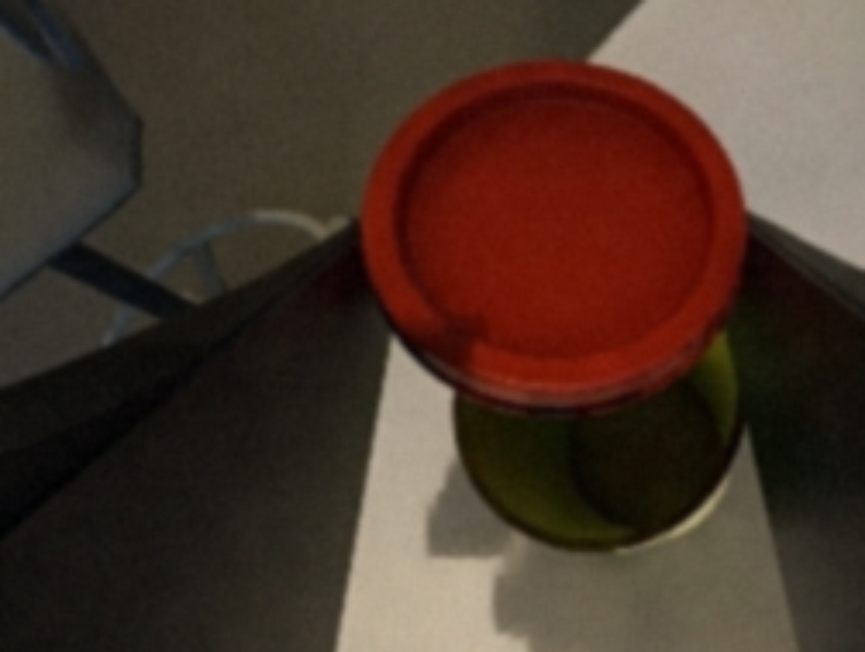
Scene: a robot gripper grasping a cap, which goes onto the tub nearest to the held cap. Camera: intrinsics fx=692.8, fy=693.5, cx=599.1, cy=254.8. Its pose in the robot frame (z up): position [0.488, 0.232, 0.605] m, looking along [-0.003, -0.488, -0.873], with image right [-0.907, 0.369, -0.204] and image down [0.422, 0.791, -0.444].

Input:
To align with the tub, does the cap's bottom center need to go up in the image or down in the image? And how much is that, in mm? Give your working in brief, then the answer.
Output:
Bottom at (558, 233), tub at (594, 388)
Gap along the axis ≈ 23.9 mm
Pushed straight on, it lands at (590, 293)
Its miss has a component of 94.5 px up in the image
Scale that way ≈ 5.2 px/mm
Offset = 94.5 / 5.2 = 18.2 mm
Answer: 18.2 mm down

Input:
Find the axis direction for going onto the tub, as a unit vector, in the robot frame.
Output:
[0.00, 0.00, -1.00]

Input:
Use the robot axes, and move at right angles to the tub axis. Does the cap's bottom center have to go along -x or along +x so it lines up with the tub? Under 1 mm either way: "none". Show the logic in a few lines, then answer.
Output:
Move right ≈ 0.8 mm, along [-0.93, 0.38, 0.00]
Move down in the image ≈ 18.2 mm, along [0.38, 0.93, 0.00]
x: 0.8 × -0.93 + 18.2 × 0.38 = 6.2 mm
Answer: +x

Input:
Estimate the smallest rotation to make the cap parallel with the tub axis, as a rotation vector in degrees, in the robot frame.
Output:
[5, 14, 0]

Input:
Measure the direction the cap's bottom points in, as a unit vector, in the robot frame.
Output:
[0.24, -0.08, -0.97]

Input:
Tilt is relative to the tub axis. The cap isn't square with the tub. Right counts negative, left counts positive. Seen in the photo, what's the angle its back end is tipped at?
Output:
-15°

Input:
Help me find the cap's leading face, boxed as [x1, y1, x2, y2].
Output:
[369, 91, 741, 416]

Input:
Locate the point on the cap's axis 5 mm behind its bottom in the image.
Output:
(558, 217)

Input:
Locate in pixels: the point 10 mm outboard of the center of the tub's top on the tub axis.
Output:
(581, 371)

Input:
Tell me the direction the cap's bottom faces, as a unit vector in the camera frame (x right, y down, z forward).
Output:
[-0.05, 0.47, 0.88]
